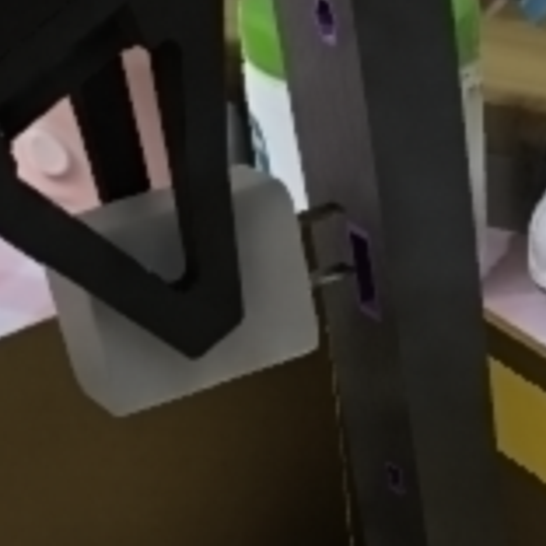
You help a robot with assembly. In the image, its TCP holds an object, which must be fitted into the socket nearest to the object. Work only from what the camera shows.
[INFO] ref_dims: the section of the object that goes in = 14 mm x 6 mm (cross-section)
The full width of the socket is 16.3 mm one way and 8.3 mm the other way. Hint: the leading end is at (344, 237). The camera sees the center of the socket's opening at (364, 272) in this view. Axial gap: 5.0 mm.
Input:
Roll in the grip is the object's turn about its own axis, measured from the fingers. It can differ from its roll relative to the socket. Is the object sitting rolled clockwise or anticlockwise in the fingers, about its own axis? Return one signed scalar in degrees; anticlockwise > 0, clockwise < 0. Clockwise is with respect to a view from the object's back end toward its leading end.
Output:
6

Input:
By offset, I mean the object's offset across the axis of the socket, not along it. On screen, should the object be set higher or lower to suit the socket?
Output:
lower

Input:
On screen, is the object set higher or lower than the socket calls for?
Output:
higher

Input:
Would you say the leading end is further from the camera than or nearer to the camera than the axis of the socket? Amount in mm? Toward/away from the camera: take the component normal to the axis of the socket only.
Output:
Nearer, 7 mm

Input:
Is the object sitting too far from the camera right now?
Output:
No

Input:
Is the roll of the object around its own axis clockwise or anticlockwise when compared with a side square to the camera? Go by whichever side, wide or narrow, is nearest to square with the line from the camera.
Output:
Clockwise

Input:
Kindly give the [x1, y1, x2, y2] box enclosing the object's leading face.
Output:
[332, 200, 356, 273]

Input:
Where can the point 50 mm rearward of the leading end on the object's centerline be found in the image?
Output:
(138, 303)

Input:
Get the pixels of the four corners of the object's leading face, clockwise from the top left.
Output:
(332, 200), (345, 206), (356, 273), (344, 267)

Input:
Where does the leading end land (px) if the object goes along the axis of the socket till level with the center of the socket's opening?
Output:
(364, 231)

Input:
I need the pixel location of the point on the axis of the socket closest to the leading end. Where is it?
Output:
(345, 278)
